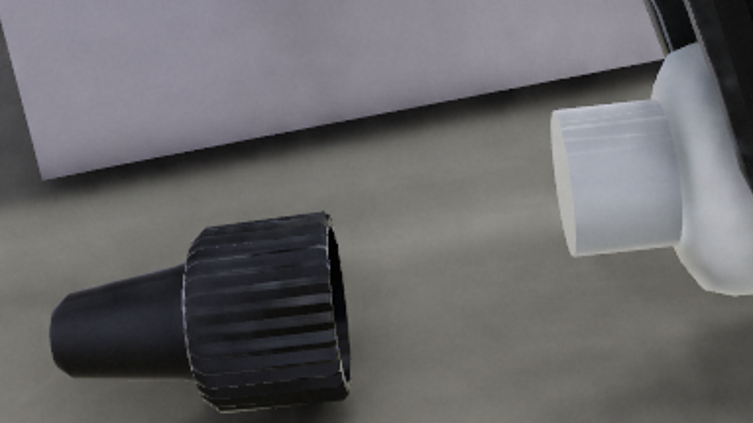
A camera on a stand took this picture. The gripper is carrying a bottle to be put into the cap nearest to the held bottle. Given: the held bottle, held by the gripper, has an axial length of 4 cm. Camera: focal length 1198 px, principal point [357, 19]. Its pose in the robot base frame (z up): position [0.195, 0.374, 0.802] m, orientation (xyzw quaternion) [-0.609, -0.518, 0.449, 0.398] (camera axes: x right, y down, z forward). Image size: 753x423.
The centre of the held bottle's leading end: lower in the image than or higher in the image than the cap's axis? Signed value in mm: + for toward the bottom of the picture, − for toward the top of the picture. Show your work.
Leading end at [562, 183], cap at [339, 302]
Gap along the axis ≈ 19.5 mm
Pushed straight in, it lands at [325, 213]
Its miss has a component of 90.6 px toward the top of the picture
Scale that way ≈ 12.33 px/mm
Offset = 90.6 / 12.33 = 7.3 mm
Answer: -7.3
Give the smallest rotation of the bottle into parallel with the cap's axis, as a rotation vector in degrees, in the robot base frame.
[1, 0, 1]
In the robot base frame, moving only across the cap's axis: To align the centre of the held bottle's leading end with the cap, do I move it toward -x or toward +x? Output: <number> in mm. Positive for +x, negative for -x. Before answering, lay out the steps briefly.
Move toward the bottom of the picture ≈ 7.3 mm, along [0.46, -0.03, -0.89]
Move further from the camera ≈ 3.2 mm, along [-0.89, 0.06, -0.46]
x: 7.3 × 0.46 + 3.2 × -0.89 = 0.5 mm
Answer: 0.5
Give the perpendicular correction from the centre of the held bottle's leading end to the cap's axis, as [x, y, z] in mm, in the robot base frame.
[0.5, 0.0, -8.0]
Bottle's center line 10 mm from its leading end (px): [686, 169]
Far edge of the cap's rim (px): [345, 299]
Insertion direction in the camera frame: [-0.99, 0.13, 0.04]
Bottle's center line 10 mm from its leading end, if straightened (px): [686, 167]
